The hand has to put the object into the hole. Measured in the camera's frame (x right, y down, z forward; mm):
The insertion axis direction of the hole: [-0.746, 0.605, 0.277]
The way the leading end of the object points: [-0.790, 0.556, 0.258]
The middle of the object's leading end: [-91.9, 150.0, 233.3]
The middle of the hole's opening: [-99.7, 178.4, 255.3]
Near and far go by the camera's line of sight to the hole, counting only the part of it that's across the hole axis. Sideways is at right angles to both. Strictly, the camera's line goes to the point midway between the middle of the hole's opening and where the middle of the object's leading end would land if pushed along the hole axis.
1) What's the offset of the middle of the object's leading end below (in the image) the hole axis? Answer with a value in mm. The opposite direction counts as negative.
-11.2

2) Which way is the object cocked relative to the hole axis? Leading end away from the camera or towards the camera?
towards

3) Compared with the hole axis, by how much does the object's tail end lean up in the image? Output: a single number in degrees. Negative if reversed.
-3.2

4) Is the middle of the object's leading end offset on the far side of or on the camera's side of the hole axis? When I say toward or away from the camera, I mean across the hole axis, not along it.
camera's side
